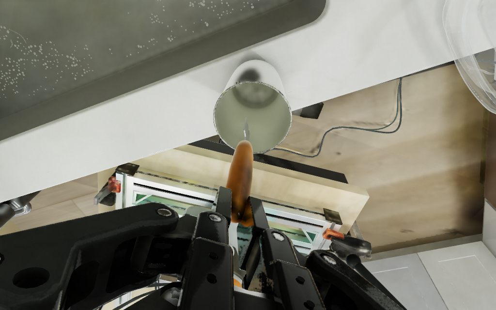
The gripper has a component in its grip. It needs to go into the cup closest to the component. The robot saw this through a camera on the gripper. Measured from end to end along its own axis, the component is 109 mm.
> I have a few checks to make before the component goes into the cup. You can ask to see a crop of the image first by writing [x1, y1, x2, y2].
[150, 80, 320, 250]
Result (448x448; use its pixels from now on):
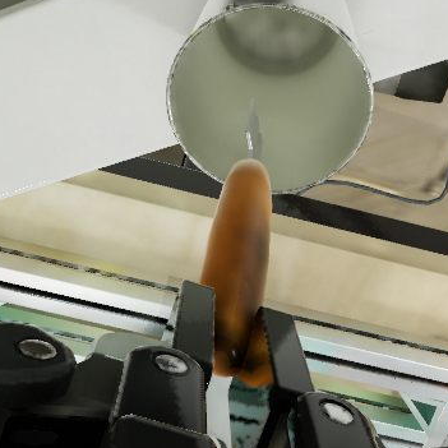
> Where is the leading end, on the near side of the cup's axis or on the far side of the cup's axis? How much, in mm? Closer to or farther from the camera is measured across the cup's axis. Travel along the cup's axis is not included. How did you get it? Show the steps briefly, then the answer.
Leading end at [257, 119], cup at [269, 106]
Gap along the axis ≈ 1.2 mm
Pushed straight in, it lands at [257, 118]
Its miss has a component of 13.2 px to the far side
Scale that way ≈ 2.85 px/mm
Offset = 13.2 / 2.85 = 4.6 mm
So: 4.6 mm to the far side
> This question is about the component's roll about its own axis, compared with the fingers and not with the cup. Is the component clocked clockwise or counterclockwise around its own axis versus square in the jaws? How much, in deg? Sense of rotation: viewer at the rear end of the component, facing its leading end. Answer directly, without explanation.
30° counterclockwise
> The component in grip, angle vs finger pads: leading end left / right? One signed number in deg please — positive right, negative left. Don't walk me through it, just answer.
1
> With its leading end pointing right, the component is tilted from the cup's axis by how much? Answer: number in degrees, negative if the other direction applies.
1
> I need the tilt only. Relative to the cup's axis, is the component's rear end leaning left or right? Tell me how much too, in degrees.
1° left
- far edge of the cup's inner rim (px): [259, 190]
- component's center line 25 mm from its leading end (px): [251, 156]
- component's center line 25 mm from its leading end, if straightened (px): [252, 157]
